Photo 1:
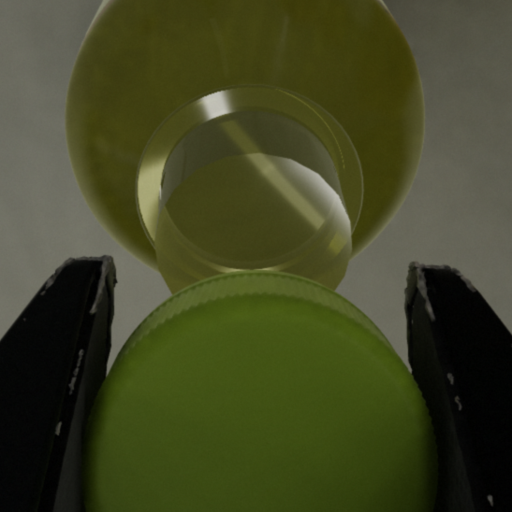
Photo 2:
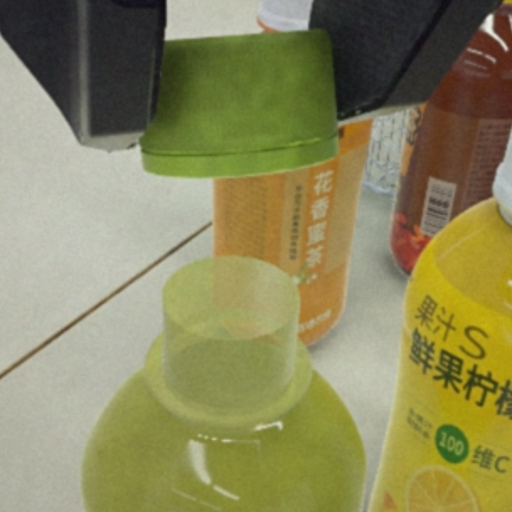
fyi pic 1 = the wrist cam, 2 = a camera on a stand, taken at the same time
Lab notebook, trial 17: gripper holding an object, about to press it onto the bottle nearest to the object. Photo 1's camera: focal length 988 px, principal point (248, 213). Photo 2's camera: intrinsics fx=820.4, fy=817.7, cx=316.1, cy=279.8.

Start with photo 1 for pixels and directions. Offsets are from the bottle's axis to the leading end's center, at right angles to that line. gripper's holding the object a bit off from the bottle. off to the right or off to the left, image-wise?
to the left
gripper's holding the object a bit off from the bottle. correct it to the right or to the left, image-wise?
to the right
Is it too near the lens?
No
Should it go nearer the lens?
Yes
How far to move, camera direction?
4.6 mm toward the camera.
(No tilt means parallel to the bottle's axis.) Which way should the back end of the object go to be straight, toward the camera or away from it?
Away from the camera, by 21.7°.
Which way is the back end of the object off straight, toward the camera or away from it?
Toward the camera, by 21.7°.
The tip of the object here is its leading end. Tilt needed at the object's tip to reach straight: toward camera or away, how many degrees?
Toward, 21.7°
